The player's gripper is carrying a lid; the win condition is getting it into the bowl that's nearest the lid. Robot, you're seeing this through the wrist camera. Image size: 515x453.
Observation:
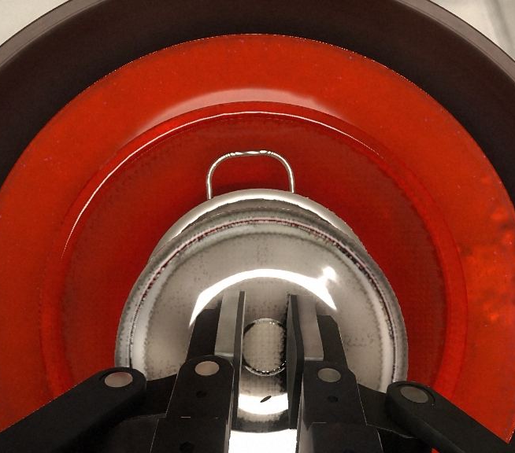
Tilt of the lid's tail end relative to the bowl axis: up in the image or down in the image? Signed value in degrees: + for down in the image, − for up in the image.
-7
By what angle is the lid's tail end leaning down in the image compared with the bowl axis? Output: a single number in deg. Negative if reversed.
-7
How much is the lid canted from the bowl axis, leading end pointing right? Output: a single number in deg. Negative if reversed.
-1
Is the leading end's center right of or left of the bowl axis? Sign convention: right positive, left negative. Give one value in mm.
1.5
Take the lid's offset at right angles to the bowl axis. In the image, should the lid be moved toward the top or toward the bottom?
Top
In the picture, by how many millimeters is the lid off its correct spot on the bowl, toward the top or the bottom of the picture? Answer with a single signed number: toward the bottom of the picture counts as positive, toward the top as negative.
+12.4 mm
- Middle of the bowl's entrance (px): [258, 308]
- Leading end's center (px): [263, 347]
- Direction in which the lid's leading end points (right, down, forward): [-0.06, 0.24, 0.97]
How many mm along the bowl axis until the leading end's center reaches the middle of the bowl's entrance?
Unclear from nearly end-on: roughly 14 to 35 mm. A look from the side would settle it.
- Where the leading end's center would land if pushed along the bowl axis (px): [262, 341]
